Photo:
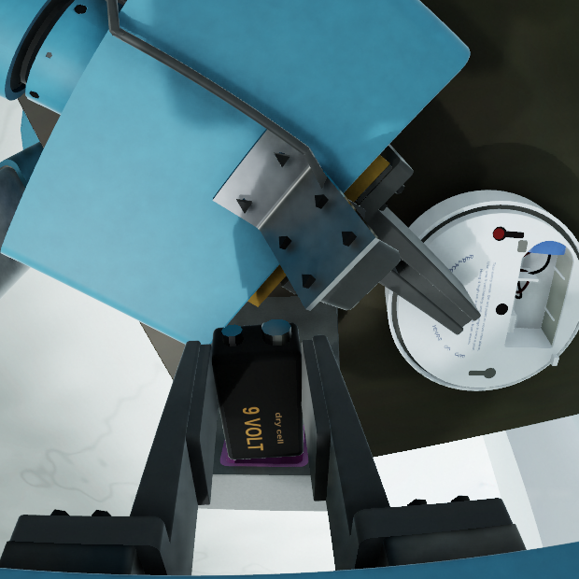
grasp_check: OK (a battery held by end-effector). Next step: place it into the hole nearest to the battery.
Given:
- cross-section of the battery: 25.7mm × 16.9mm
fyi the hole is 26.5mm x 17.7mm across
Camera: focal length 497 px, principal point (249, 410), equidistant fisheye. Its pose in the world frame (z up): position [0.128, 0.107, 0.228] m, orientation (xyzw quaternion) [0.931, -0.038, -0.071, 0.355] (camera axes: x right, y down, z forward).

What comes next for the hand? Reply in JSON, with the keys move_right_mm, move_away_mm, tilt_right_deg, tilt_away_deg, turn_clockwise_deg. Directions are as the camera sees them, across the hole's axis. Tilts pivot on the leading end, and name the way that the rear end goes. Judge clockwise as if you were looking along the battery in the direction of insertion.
{"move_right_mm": -0.1, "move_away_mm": 0.0, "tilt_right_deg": -2, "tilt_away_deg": 4, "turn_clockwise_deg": 7}
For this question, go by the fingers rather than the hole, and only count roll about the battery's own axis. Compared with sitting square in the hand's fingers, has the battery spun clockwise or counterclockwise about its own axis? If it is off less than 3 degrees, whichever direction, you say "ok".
ok
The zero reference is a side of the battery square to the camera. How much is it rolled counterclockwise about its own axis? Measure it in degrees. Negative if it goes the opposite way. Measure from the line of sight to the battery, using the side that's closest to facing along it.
-3
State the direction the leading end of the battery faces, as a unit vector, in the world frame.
[-0.04, -1.00, -0.06]
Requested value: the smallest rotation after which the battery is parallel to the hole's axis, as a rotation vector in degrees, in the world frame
[-3, 0, 2]
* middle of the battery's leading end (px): (265, 441)
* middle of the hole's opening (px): (265, 444)
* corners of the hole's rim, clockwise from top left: (232, 427), (304, 427), (302, 463), (224, 463)
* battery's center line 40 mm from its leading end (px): (256, 350)
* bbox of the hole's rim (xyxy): [224, 427, 304, 463]
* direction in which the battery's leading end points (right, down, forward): [0.09, 0.71, 0.70]
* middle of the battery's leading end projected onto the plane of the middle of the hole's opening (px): (266, 444)
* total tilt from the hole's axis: 4 degrees
